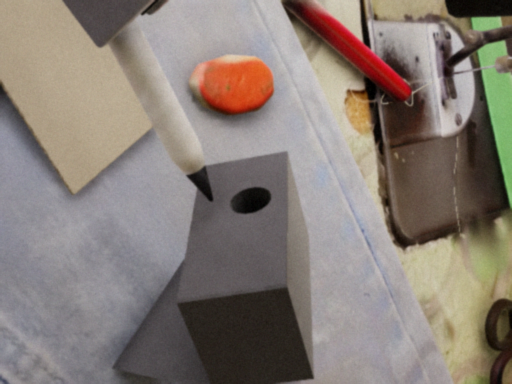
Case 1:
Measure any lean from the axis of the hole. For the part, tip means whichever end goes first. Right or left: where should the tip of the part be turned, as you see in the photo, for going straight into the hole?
left
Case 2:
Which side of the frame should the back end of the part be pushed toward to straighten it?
Right
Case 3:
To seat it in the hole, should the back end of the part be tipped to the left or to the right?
right
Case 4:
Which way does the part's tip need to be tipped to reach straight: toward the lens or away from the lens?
Away from the lens, by 10.4°.
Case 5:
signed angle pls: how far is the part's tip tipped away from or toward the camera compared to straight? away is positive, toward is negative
-10.4°
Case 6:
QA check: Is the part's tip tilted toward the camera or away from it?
The tip is tilted 10.4° toward the camera.
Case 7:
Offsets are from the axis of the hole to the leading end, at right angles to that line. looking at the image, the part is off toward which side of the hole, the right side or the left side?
the left side
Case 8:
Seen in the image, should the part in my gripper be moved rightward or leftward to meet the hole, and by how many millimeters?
Rightward, 10.9 mm
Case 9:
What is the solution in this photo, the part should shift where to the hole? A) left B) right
B
